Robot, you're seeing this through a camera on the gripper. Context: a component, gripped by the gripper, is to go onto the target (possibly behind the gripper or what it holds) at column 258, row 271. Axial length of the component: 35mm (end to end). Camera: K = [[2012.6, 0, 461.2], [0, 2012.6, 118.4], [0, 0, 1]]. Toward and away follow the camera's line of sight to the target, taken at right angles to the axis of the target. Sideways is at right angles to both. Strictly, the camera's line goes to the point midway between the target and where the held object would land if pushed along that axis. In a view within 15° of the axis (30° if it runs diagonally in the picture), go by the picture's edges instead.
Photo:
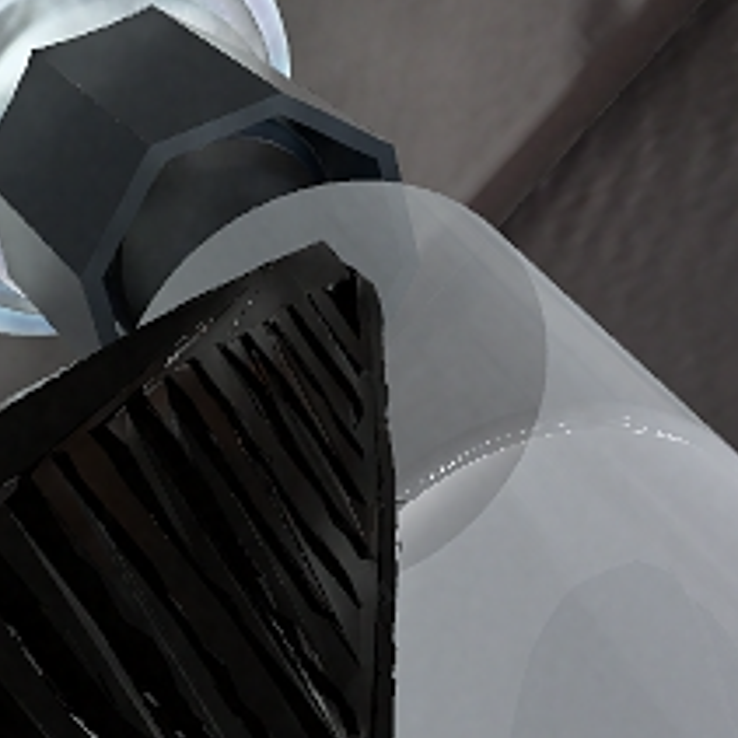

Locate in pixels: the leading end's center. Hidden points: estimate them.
(339, 395)
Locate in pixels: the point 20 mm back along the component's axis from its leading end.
(444, 537)
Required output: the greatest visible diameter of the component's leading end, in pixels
459
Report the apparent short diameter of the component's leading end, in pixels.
386
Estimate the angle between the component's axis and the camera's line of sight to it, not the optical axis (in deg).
32
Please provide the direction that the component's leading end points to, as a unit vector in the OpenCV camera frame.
[-0.37, -0.31, 0.88]
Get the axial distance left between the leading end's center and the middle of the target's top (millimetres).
6.2
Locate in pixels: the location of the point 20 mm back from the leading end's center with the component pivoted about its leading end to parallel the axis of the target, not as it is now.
(486, 528)
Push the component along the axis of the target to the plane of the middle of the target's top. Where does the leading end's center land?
(300, 359)
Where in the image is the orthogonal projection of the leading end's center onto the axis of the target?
(297, 305)
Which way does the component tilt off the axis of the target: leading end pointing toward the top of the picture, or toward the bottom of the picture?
Up
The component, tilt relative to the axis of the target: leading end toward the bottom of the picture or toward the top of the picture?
Up
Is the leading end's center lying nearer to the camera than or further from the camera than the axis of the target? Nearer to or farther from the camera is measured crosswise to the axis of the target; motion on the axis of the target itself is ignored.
Further
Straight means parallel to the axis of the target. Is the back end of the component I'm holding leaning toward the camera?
Yes.
